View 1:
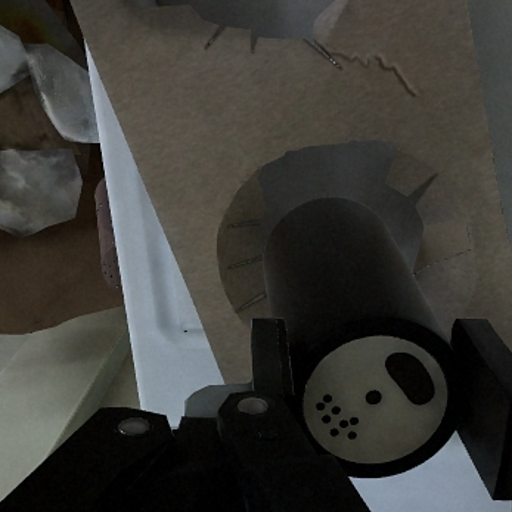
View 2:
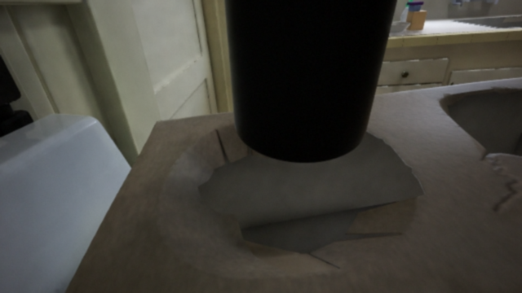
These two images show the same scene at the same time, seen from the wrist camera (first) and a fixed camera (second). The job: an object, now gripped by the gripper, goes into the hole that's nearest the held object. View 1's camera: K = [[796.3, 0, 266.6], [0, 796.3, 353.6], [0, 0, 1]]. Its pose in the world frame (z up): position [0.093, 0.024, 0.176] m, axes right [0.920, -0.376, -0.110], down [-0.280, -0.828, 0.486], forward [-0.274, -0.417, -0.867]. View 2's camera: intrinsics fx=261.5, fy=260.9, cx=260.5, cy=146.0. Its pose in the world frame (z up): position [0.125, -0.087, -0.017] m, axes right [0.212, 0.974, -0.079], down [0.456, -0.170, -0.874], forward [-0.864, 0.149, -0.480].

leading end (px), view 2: [298, 123]
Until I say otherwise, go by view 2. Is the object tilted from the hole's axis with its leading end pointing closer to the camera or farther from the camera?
farther
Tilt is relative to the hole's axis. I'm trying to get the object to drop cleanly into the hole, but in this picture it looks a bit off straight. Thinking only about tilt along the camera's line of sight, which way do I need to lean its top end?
Away from the camera
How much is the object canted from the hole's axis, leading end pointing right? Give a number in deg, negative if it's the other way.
-3.6
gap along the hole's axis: 13.1 mm
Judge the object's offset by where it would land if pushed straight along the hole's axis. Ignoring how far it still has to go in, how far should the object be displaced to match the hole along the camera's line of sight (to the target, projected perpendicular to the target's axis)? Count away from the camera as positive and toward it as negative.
-4.5 mm
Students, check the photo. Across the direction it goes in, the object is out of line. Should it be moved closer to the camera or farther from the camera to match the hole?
Closer
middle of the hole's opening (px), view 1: [345, 261]
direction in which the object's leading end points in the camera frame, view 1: [-0.03, -0.42, 0.91]
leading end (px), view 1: [328, 260]
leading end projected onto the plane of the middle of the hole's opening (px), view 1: [330, 245]
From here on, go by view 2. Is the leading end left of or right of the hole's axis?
right
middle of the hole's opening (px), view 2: [281, 165]
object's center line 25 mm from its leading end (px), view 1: [338, 289]
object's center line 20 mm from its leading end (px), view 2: [302, 61]
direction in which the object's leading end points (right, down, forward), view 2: [0.03, 0.79, 0.61]
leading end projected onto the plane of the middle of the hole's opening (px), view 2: [298, 158]
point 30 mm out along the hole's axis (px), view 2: [277, 75]
